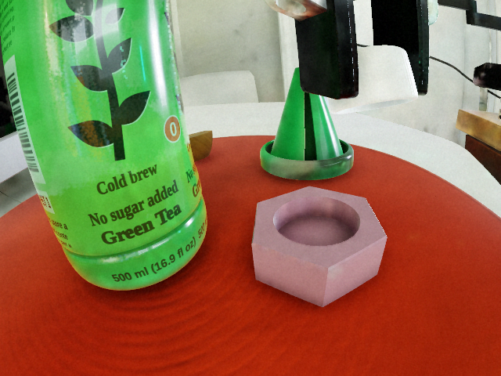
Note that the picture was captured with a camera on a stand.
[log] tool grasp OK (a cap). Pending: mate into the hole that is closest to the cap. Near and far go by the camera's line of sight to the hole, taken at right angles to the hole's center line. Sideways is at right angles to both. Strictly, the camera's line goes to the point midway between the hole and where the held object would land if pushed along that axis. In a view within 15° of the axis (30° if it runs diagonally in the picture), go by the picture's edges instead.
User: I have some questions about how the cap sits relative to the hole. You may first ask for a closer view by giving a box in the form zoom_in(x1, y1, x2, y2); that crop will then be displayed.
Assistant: zoom_in(180, 0, 460, 280)
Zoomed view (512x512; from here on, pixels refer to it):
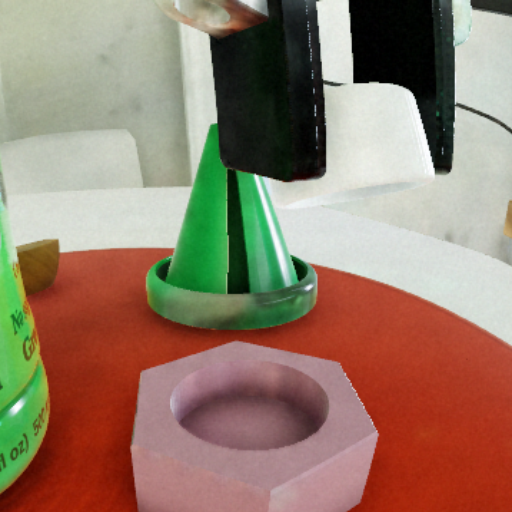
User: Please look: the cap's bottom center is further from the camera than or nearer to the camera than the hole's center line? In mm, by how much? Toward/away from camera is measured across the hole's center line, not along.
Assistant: Further, 8.3 mm
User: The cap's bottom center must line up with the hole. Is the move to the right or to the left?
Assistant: Left
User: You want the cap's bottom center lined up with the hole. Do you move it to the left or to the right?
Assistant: Left
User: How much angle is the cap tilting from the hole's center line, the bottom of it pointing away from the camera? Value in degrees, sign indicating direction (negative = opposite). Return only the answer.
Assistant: -14
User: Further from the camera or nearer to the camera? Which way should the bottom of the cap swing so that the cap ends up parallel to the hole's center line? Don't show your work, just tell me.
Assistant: Further
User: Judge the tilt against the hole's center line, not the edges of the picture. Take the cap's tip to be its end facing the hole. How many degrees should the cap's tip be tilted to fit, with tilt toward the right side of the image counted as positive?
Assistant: -13°
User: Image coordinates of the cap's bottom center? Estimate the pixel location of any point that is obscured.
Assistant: [355, 194]
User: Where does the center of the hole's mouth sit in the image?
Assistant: [250, 398]
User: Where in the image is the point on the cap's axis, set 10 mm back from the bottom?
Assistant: [343, 141]
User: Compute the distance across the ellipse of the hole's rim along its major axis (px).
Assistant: 159 px
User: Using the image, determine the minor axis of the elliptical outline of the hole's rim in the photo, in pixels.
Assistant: 90 px
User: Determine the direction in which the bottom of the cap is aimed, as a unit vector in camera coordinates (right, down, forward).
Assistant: [0.21, 0.97, 0.14]
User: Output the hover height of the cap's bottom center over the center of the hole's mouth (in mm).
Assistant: 39.5 mm
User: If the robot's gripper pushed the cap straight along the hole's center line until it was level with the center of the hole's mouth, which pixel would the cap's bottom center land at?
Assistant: [338, 385]
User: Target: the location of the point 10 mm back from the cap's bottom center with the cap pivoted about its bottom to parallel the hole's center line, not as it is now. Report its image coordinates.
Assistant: [356, 139]
